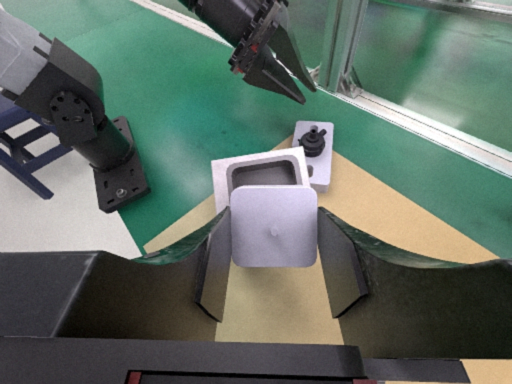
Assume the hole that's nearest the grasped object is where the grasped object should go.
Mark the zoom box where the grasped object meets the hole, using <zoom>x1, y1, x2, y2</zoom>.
<zoom>210, 140, 410, 340</zoom>
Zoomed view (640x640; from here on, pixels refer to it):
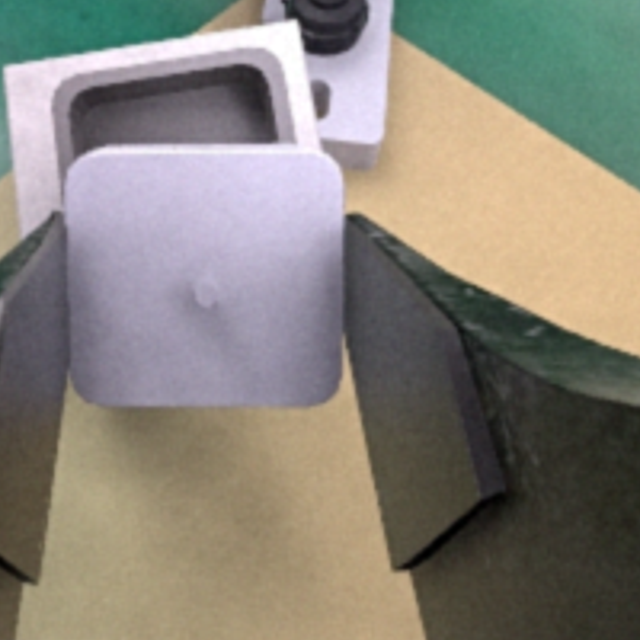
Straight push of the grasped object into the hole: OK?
Not yet. Swing the grasped object's tail end 2 degrees left and 15 degrees up in the image, pivoting on its leading end. Roll it 8 degrees counterclockwise, as seen from its tail end. Shift the grasped object 6.0 mm left and 25.3 mm up in the image. Then slide it straight in.
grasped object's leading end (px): [200, 258]
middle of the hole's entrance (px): [177, 168]
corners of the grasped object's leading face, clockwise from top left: [77, 146], [322, 142], [321, 369], [83, 369]
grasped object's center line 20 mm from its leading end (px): [203, 279]
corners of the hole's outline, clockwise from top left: [65, 90], [264, 59], [298, 251], [87, 280]
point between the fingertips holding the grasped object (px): [201, 209]
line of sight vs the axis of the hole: 10 degrees
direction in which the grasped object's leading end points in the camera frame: [0.04, -0.08, 1.00]
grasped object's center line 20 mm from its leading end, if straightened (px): [199, 254]
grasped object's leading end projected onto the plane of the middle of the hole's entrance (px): [201, 262]
